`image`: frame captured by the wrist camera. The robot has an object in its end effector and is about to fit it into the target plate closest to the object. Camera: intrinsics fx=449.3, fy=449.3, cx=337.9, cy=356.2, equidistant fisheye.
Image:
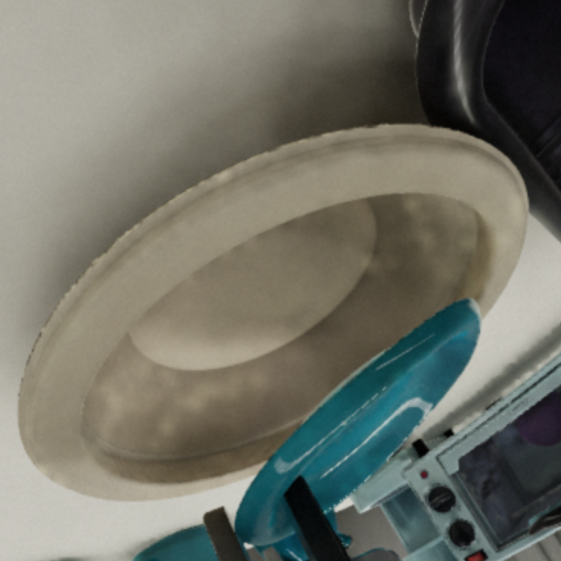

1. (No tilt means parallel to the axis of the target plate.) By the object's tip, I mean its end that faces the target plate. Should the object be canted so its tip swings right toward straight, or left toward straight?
Right
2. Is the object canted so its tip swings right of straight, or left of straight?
Left
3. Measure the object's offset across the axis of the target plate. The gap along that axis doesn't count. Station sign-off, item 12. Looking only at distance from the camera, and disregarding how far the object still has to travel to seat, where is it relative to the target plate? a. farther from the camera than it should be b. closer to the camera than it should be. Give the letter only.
a
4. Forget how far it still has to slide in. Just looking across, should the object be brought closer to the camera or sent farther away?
closer
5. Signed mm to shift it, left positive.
3 mm
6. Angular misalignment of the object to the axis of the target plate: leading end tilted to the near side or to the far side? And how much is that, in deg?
1° to the far side
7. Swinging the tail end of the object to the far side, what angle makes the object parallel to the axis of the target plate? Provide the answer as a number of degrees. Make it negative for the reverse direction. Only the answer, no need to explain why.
1
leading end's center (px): (350, 414)
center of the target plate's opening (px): (316, 376)
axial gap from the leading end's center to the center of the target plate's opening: 11 mm
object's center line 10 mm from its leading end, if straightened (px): (366, 441)
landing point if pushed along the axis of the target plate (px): (332, 384)
